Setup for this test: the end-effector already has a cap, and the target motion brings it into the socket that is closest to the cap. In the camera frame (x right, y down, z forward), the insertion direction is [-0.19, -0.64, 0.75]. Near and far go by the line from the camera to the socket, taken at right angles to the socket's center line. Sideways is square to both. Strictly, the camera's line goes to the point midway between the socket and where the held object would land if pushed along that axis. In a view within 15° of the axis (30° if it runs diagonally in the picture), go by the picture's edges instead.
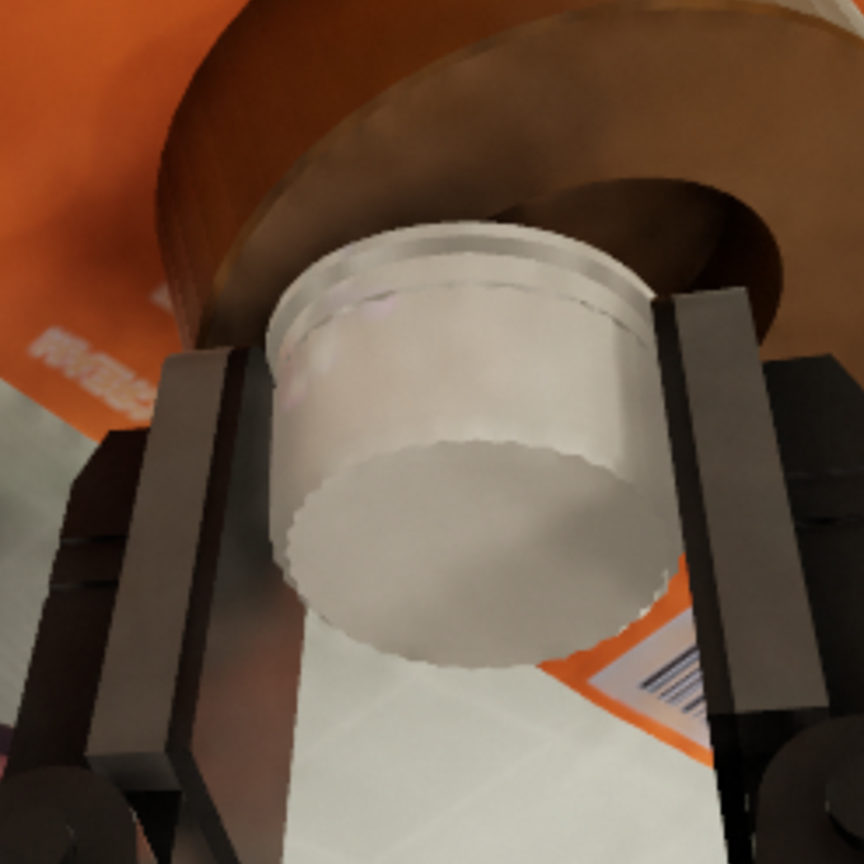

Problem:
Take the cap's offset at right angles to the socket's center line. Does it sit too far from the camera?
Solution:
No.

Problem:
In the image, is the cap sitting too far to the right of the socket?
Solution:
No

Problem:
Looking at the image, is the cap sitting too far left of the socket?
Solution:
Yes

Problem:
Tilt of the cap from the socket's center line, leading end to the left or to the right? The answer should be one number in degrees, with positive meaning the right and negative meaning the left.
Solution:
14.7
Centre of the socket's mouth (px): (582, 330)
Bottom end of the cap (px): (468, 363)
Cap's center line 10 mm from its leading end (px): (469, 460)
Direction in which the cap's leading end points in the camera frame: [0.08, -0.65, 0.75]
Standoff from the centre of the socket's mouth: 4.9 mm
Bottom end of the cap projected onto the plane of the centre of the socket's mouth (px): (451, 319)
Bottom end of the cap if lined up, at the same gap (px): (602, 372)
